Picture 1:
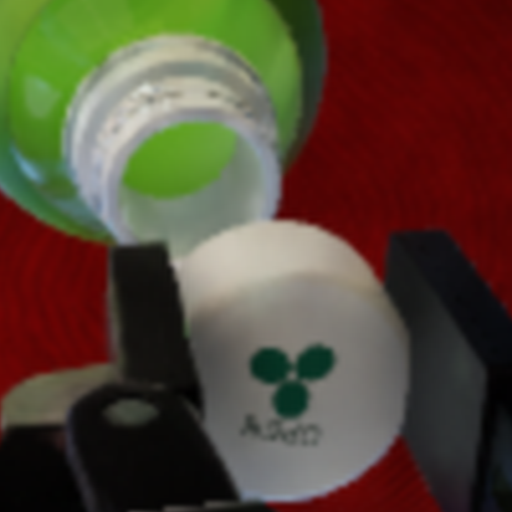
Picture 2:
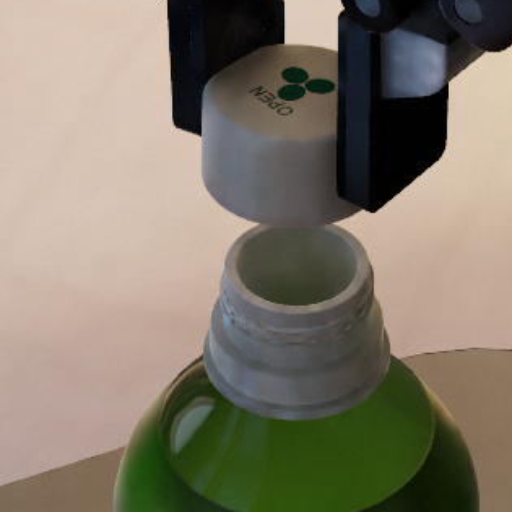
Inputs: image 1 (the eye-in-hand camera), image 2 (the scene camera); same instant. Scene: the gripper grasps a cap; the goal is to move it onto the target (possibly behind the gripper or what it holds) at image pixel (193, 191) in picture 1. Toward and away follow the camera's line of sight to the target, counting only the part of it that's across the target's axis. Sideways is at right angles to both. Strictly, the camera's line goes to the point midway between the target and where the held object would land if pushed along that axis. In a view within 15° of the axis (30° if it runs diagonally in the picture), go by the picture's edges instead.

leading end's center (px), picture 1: [266, 332]
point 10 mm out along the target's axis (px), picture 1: [205, 221]
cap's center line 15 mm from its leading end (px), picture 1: [288, 384]
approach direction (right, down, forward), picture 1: [-0.04, -0.33, 0.94]
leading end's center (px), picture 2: [292, 178]
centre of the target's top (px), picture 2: [297, 263]
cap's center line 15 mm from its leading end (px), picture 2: [294, 102]
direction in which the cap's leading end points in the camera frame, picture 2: [-0.06, 0.82, 0.56]
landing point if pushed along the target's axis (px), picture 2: [292, 300]
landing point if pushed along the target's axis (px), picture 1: [227, 240]

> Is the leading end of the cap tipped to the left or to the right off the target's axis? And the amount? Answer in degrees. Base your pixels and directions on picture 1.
0°

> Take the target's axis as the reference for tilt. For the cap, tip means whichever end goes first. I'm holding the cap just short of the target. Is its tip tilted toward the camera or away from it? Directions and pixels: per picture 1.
Away from the camera.

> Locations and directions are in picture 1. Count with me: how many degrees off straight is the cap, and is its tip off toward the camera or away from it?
6 degrees, away from the camera.

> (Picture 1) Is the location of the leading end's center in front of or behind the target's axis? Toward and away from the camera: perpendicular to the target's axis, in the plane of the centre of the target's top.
behind

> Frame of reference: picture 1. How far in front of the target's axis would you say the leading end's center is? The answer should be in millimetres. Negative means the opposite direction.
-9

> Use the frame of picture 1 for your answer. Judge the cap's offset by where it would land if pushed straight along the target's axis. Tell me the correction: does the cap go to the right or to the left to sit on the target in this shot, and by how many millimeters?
To the left, 2 millimeters
